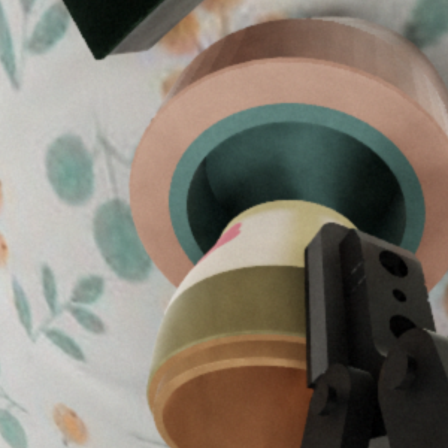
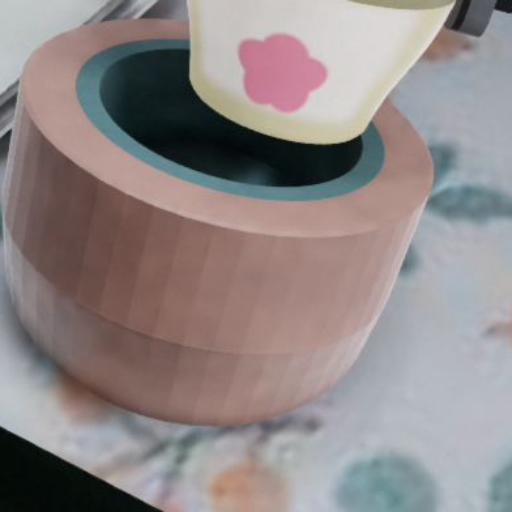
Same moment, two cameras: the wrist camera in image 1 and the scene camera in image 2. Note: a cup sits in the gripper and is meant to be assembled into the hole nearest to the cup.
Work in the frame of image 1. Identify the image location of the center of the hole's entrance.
(295, 220)

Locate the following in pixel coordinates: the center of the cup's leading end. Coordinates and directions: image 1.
(292, 257)

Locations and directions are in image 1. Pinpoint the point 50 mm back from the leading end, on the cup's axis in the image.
(278, 412)

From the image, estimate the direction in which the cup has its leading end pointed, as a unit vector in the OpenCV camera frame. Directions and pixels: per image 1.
[0.09, -0.48, 0.88]

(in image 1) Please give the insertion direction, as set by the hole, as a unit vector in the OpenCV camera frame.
[0.12, -0.44, 0.89]

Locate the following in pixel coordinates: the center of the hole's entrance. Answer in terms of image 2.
(232, 112)

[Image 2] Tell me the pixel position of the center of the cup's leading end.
(278, 99)

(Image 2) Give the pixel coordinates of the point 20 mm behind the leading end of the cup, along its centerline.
(304, 14)

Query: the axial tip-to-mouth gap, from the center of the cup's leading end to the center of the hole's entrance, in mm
3.0 mm

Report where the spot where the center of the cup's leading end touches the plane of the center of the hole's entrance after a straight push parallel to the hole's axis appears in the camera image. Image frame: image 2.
(274, 111)

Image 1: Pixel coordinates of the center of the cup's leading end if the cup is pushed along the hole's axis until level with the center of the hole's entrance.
(293, 250)

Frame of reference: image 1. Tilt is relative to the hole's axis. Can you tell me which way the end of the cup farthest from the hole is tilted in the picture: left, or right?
Right

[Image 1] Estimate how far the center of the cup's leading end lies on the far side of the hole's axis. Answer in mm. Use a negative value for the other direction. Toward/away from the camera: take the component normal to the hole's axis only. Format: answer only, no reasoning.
+10.5

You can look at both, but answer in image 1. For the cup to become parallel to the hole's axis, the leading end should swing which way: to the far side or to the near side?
far side

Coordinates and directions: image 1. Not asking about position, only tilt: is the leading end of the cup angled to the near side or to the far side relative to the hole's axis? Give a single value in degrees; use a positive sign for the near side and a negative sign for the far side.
+2

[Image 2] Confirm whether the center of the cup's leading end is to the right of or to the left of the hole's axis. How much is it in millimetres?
right, 8.7 mm

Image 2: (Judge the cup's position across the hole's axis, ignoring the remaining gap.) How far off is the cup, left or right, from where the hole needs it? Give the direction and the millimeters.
8.7 mm right
